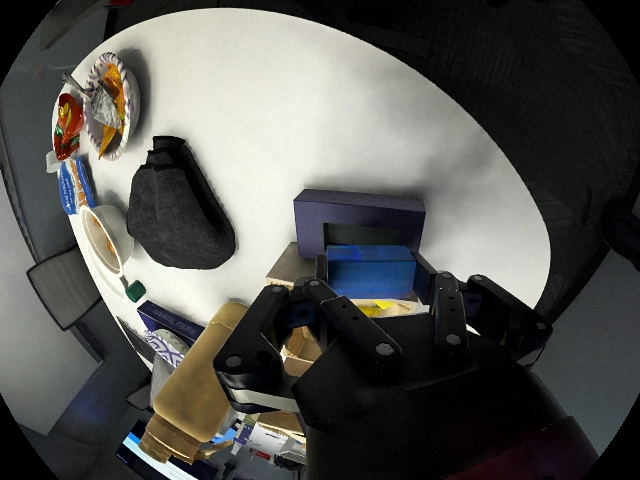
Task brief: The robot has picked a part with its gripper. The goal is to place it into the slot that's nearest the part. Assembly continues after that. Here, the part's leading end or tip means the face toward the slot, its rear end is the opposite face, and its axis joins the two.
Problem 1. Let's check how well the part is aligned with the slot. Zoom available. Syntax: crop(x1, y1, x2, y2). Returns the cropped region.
crop(290, 180, 470, 360)
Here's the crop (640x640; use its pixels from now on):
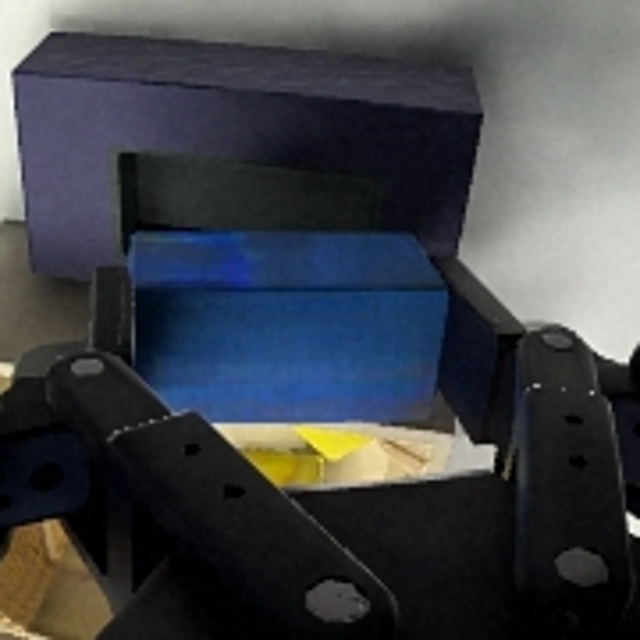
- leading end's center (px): (272, 295)
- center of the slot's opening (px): (242, 219)
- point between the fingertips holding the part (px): (272, 294)
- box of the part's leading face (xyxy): [131, 230, 414, 355]
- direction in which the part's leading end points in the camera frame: [0.06, -0.34, 0.94]
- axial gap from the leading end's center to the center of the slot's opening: 27 mm
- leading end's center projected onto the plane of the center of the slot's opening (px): (286, 229)
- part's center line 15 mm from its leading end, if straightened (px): (262, 339)

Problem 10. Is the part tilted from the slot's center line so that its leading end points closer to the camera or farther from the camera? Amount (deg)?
14 deg farther

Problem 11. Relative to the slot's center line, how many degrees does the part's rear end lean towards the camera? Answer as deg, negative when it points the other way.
14

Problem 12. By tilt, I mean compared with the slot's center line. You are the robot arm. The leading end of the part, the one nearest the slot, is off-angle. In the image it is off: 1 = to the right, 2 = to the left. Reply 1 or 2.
2

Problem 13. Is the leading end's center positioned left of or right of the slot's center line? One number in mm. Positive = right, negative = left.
11

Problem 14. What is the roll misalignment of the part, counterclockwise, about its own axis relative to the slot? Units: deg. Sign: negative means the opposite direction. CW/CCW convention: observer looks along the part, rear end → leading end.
1

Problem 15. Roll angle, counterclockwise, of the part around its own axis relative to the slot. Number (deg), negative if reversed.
1

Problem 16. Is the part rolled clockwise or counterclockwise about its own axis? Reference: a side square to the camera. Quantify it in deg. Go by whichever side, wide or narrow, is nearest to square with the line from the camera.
17 deg clockwise
